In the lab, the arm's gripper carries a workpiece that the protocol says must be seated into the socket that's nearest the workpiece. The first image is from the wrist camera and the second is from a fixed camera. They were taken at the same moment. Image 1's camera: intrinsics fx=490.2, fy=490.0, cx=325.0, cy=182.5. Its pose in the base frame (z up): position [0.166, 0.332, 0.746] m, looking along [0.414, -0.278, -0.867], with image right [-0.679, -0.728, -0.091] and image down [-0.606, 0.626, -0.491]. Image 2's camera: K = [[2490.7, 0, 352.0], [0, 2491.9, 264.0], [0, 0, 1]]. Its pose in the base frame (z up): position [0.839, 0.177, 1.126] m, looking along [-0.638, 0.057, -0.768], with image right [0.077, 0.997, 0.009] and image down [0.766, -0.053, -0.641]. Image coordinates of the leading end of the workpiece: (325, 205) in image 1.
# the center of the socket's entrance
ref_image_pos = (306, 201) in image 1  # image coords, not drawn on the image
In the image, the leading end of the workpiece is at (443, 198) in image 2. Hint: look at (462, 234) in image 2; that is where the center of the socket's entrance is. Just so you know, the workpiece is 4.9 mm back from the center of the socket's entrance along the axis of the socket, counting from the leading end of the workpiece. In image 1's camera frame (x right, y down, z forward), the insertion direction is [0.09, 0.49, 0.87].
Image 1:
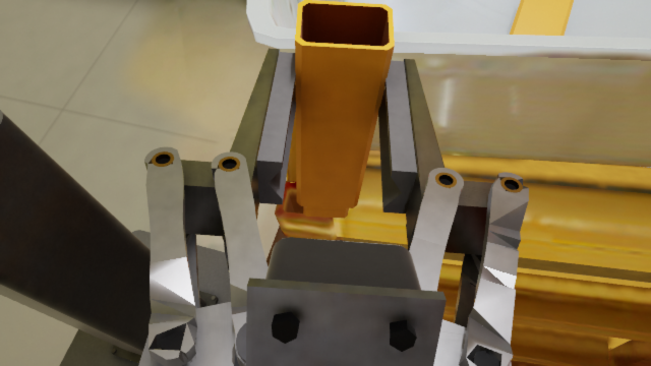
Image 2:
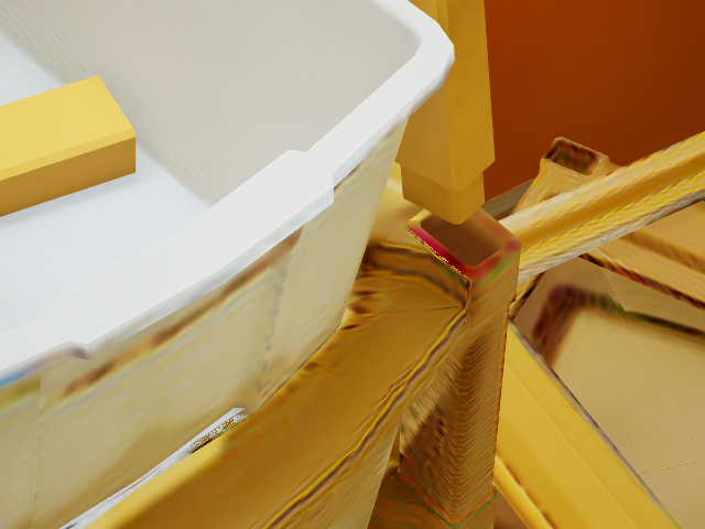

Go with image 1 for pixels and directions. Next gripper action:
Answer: Tilt the workpiece's tail end 8° to the left and 2° further from the camera, pivoting on its lower end. Turn it 8° clockwise, as seen from its tail end. Shift the workpiece 10.9 mm to the left and 8.0 mm further from the camera. Then push it straight in.
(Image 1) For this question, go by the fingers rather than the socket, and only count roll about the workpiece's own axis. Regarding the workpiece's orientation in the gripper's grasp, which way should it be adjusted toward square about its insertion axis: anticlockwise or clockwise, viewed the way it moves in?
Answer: Clockwise
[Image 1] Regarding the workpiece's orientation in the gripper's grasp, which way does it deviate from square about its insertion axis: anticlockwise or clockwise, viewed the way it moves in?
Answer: Anticlockwise
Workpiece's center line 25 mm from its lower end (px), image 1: (327, 185)
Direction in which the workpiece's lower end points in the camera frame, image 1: [-0.05, 0.48, 0.87]
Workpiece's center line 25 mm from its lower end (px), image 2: (438, 144)
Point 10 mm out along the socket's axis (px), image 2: (463, 214)
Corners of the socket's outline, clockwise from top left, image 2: (416, 224), (452, 199), (508, 244), (471, 270)
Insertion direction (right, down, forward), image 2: [-0.01, 0.64, 0.77]
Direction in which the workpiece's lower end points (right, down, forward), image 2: [0.09, 0.71, 0.70]
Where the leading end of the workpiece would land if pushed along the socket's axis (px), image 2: (443, 207)
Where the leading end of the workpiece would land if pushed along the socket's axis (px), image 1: (326, 208)
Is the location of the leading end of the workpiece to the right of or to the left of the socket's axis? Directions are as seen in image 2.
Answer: Left
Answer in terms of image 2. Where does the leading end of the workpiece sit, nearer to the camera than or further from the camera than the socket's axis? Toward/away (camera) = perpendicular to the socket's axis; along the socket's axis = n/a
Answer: Further
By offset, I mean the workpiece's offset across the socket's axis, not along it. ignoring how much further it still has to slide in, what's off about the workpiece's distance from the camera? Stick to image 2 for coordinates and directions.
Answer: it's too far
